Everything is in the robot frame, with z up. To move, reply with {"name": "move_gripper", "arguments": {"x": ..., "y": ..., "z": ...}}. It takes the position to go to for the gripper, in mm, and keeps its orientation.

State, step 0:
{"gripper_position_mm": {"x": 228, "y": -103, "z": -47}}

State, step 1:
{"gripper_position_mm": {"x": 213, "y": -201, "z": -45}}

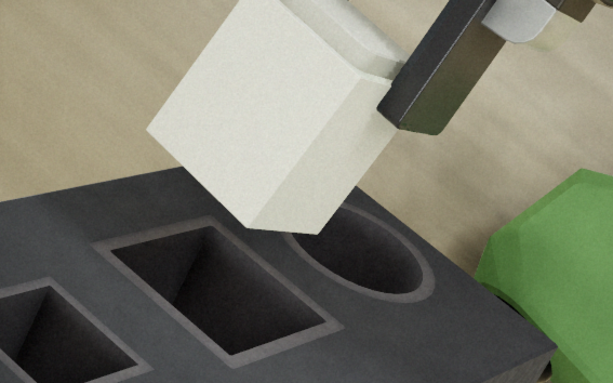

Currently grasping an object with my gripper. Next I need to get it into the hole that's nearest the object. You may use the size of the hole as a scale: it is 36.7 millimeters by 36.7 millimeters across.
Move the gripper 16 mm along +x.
{"name": "move_gripper", "arguments": {"x": 229, "y": -201, "z": -45}}
